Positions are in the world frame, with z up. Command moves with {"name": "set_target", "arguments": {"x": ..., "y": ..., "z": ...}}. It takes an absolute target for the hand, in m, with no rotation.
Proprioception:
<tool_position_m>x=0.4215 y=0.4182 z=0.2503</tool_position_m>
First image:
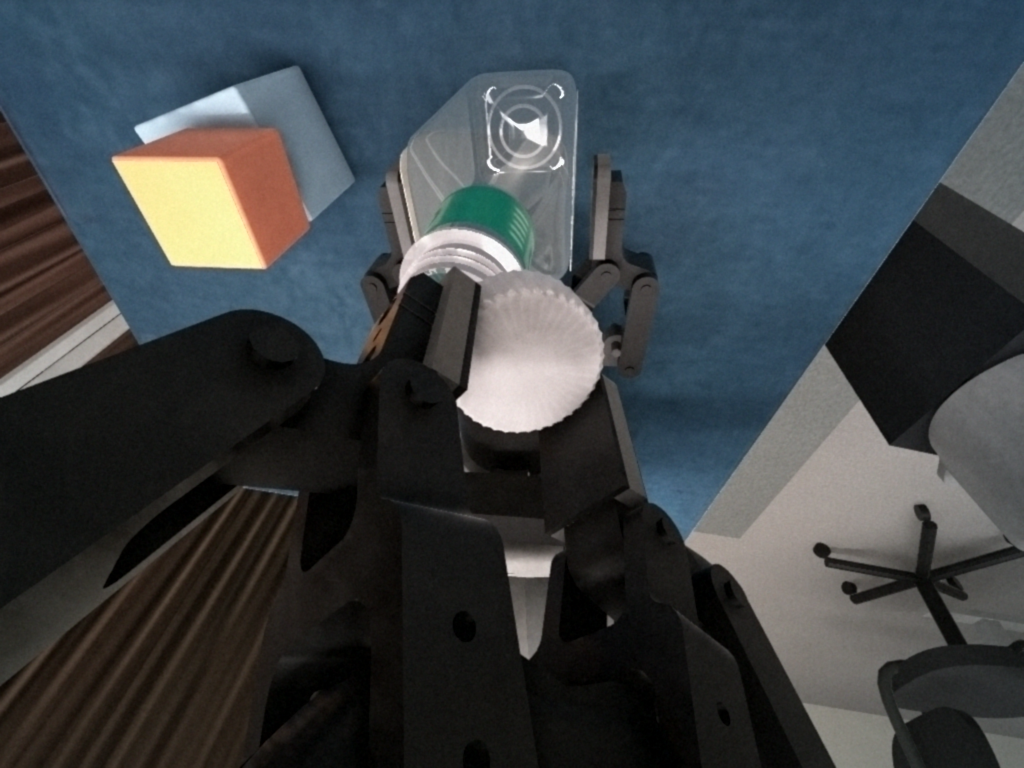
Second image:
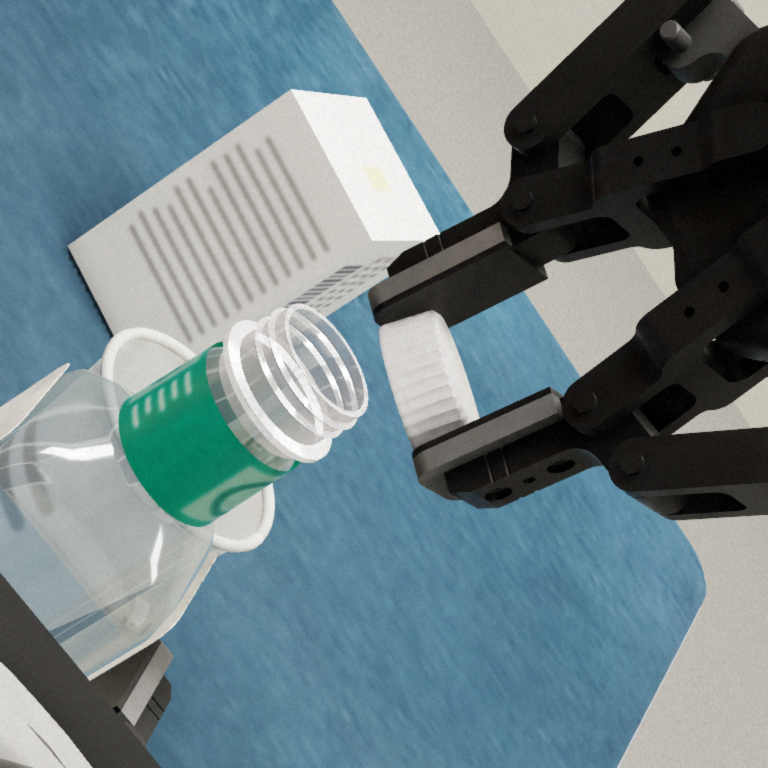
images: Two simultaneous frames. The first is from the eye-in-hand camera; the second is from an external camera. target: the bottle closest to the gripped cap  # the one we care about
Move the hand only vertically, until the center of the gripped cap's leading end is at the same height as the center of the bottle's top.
{"name": "set_target", "arguments": {"x": 0.4215, "y": 0.4182, "z": 0.2409}}
